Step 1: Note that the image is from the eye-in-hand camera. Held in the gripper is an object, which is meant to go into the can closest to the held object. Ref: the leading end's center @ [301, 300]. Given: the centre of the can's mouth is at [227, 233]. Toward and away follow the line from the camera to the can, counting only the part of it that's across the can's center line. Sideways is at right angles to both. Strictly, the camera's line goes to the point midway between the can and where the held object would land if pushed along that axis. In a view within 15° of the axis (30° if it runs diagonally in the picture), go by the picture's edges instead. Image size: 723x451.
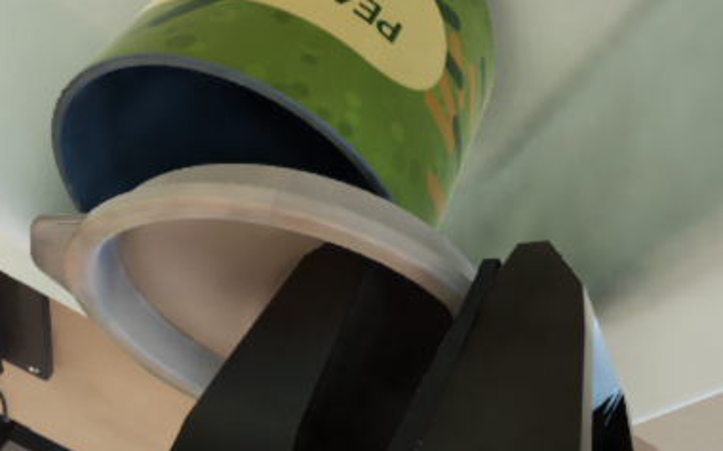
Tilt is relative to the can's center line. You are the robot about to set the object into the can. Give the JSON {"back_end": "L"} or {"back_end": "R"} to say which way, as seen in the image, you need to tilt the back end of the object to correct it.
{"back_end": "L"}

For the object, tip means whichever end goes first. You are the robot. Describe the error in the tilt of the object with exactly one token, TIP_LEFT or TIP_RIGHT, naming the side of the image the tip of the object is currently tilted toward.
TIP_LEFT

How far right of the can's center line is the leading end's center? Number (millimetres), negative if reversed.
15

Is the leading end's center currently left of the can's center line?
No
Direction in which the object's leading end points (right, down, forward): [0.23, -0.82, 0.53]
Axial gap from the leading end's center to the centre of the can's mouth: 7 mm
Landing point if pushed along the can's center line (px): [317, 267]
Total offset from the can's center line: 16 mm
